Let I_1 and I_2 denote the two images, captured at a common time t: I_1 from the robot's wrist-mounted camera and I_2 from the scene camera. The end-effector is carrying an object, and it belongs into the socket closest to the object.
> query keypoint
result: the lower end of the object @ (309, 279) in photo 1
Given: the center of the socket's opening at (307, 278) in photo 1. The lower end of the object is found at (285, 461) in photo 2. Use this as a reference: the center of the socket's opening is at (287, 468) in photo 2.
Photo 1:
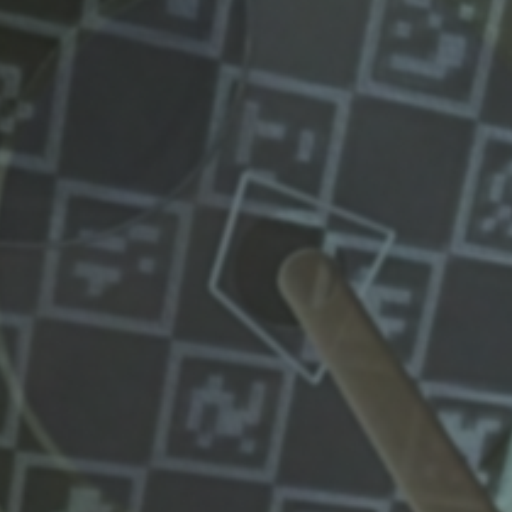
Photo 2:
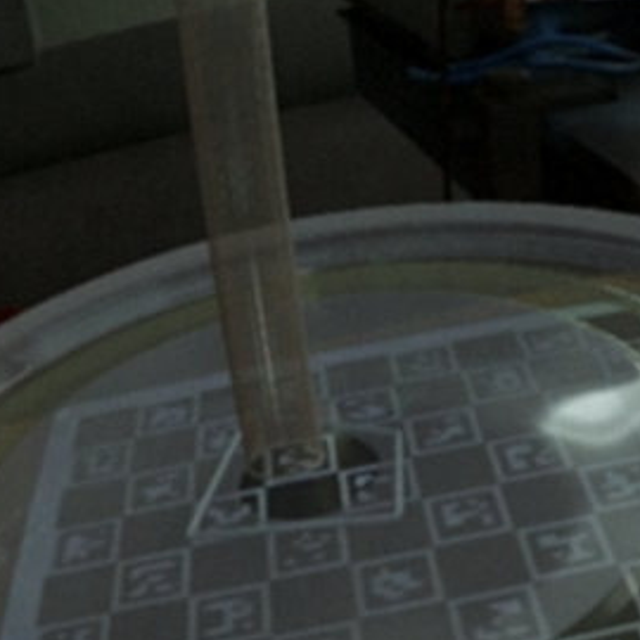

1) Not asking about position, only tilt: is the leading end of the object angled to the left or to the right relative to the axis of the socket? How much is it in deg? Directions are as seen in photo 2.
3° left
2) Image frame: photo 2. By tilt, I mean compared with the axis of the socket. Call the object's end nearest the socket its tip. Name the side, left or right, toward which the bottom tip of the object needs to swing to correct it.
right
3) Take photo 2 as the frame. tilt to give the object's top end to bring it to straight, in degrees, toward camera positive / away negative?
+6°
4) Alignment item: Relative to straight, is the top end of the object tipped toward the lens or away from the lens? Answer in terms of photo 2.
The top end is tipped 6° away from the lens.
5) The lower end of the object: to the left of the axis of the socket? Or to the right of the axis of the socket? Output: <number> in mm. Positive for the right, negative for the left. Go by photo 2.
0.0
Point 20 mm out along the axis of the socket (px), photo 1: (373, 339)
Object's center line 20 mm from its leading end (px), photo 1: (362, 362)
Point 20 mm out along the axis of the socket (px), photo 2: (234, 224)
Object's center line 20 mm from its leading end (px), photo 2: (245, 204)
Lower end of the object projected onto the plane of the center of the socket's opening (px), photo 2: (287, 469)
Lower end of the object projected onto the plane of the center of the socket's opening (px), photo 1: (307, 277)
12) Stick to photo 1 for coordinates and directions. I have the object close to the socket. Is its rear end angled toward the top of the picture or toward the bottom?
Bottom
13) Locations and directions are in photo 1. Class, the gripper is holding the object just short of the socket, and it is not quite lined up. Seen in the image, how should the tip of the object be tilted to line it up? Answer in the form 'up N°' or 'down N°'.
down 5°
